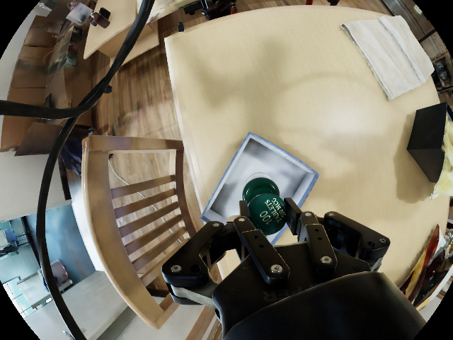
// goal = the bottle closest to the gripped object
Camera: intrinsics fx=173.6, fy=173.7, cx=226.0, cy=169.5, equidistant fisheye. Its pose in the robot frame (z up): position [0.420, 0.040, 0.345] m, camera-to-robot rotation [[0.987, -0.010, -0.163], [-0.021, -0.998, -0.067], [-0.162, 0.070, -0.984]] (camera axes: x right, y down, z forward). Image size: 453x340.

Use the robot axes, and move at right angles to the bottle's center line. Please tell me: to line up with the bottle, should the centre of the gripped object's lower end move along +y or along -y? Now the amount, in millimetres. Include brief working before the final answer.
Move right ≈ -1.1 mm, along [0.98, 0.17, 0.00]
Move to the far side ≈ -5.9 mm, along [0.17, -0.98, 0.00]
y: -1.1 × 0.17 + -5.9 × -0.98 = 5.6 mm
=> +y, 5.6 mm
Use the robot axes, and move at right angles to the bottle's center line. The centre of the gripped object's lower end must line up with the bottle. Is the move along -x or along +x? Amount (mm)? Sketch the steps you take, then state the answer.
Move right ≈ -1.1 mm, along [0.98, 0.17, 0.00]
Move to the far side ≈ -5.9 mm, along [0.17, -0.98, 0.00]
x: -1.1 × 0.98 + -5.9 × 0.17 = -2.1 mm
=> -x, 2.1 mm
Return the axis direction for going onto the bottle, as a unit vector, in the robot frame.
[0.00, 0.00, -1.00]
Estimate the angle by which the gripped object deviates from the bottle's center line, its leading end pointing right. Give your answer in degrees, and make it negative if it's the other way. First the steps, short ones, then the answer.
Leading end at (264, 213)
10 mm back along its center line: (266, 214)
If it were straight, that would be at (265, 216)
The difference has a component of 1.5 px right
At about 1.03 px/mm, that's 1.5 / 1.03 = 1.5 mm
Its tail end leans asin(1.5 / 10) = 9° that way, so its leading end points left
=> -9
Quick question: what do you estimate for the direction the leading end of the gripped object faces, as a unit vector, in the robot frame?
[-0.11, -0.23, -0.97]
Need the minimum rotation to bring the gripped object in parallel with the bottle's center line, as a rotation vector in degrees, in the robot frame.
[13, -6, 0]
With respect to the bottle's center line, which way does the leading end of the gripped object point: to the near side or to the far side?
Far side
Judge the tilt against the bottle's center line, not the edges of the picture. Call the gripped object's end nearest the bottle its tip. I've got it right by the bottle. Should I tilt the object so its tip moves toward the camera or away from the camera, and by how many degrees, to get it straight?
Tip toward the camera, 12°
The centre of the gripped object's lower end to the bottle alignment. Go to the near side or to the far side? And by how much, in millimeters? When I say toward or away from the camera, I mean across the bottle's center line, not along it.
Near side, 5.9 mm
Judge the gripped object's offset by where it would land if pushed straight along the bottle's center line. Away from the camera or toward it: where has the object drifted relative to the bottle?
Away from it
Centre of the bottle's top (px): (261, 201)
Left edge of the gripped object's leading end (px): (245, 216)
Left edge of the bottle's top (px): (248, 203)
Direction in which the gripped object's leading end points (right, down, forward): [0.05, 0.16, 0.99]
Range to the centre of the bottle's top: 20.7 cm
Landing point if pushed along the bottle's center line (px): (263, 205)
